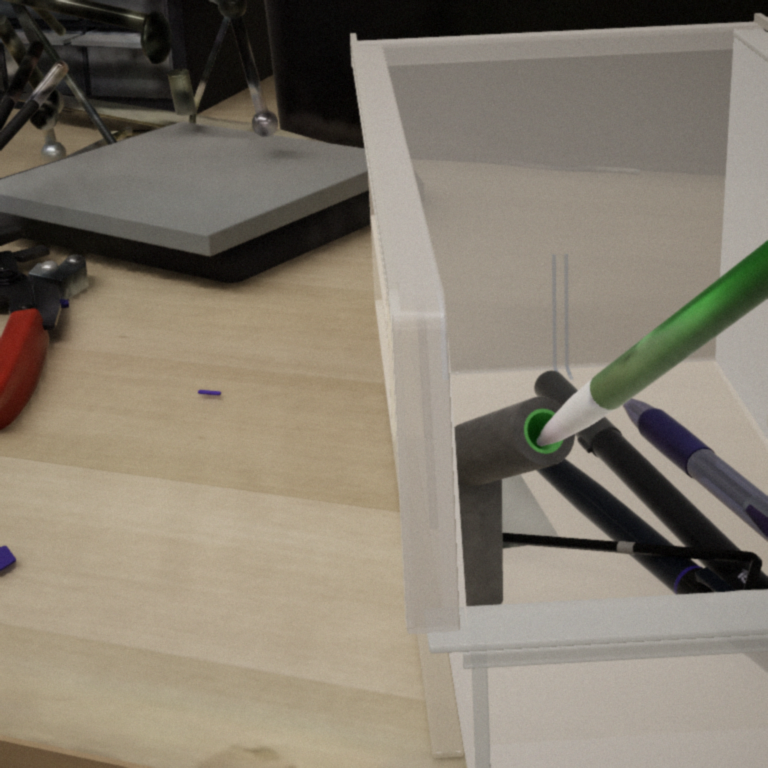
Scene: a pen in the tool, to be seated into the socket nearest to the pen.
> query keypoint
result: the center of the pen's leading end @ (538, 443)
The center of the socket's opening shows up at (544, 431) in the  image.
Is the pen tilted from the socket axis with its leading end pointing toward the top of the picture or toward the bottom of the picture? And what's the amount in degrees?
12° down

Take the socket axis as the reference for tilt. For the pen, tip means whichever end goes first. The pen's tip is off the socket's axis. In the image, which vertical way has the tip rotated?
Down

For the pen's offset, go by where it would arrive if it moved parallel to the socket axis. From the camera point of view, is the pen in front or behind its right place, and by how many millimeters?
In front, 3.8 mm

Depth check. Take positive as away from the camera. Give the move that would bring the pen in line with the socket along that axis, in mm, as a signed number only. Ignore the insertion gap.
+3.8

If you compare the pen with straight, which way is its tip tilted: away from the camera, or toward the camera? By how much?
Toward the camera, 5 degrees

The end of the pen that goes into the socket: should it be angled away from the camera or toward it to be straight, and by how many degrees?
Away from the camera, 5°

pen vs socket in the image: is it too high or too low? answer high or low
low

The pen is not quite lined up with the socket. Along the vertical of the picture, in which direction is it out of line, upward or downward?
Downward

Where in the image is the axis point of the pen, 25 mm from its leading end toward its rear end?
(591, 403)

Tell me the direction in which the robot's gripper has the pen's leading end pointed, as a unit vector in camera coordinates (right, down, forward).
[-0.38, 0.38, 0.84]

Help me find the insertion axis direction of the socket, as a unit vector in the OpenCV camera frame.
[-0.37, 0.17, 0.91]

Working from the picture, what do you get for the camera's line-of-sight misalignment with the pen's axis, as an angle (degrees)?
36

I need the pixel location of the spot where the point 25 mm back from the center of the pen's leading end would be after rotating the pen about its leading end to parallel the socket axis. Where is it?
(591, 427)

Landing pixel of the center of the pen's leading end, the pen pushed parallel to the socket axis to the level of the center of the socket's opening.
(533, 444)
